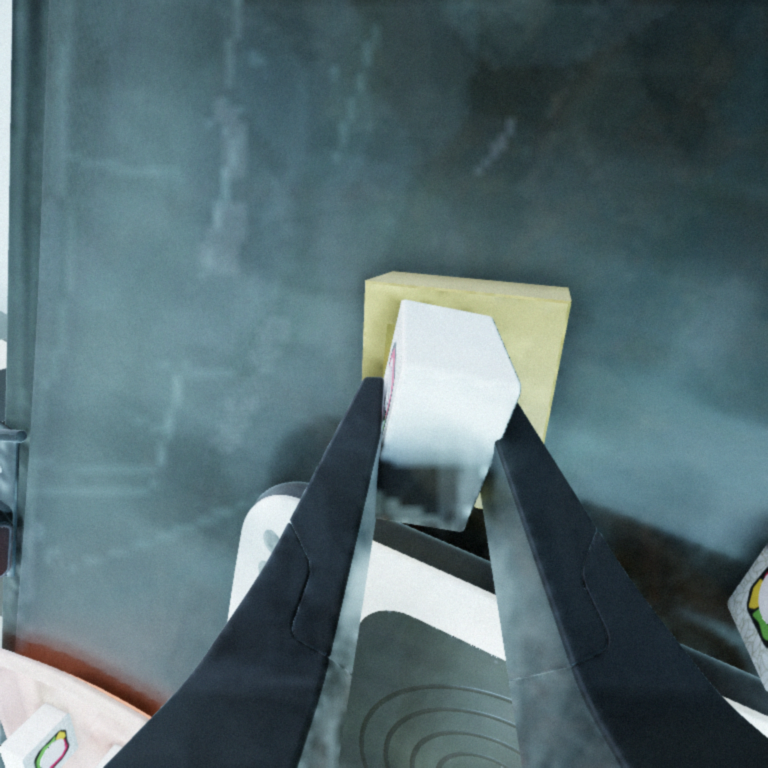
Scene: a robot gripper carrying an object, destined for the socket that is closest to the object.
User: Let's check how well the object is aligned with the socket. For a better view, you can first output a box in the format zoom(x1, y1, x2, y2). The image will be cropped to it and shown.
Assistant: zoom(280, 130, 640, 490)
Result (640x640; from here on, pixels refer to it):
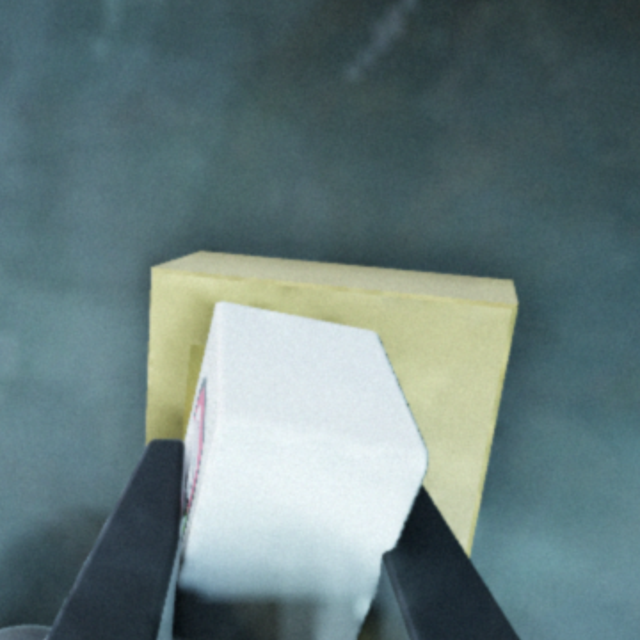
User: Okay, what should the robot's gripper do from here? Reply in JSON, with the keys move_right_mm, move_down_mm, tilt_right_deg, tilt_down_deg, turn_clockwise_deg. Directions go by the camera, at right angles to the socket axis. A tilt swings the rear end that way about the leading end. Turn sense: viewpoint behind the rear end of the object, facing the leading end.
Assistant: {"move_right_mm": -4.9, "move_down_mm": 10.0, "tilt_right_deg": -17, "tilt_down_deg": -12, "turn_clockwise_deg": -10}
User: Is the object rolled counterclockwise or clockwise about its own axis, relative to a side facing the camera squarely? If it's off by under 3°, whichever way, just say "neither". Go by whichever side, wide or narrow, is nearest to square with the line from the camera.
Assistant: Clockwise
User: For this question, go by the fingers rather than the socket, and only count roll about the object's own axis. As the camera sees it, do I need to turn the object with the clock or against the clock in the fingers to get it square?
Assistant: against
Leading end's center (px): (262, 436)
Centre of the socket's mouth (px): (248, 470)
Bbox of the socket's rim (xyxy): [176, 343, 333, 590]
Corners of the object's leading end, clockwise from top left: (217, 296), (376, 327), (299, 552), (164, 529)
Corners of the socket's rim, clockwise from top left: (187, 343), (333, 362), (306, 590), (176, 563)
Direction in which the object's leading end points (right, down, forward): [0.03, -0.52, 0.85]
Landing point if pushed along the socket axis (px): (282, 410)
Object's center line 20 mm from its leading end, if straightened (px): (219, 490)
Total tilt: 21°
